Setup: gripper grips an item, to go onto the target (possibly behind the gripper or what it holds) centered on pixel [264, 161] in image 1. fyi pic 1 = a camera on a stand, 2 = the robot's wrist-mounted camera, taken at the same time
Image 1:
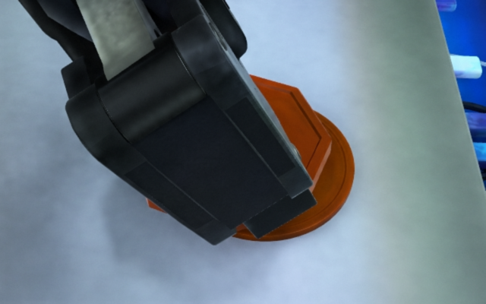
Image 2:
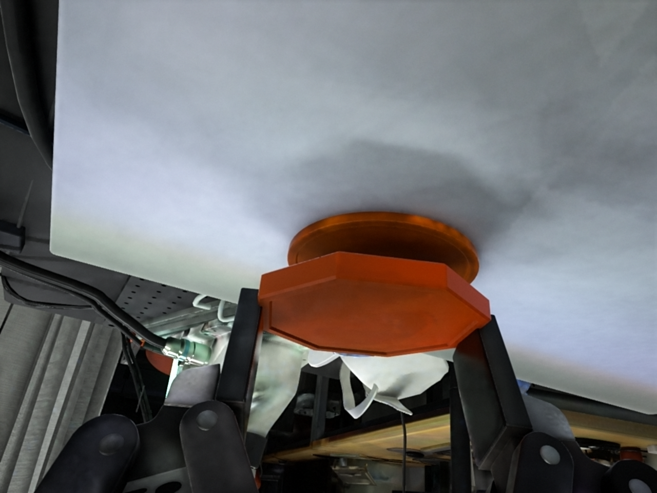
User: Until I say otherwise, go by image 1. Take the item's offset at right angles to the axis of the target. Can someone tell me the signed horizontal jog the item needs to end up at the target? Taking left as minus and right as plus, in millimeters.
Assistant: +13 mm
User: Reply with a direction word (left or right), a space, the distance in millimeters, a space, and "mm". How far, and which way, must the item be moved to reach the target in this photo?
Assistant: right 13 mm
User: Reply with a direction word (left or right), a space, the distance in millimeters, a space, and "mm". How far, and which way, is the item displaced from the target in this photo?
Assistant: left 13 mm
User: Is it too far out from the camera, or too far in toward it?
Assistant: Too far in toward the camera, 12 mm.
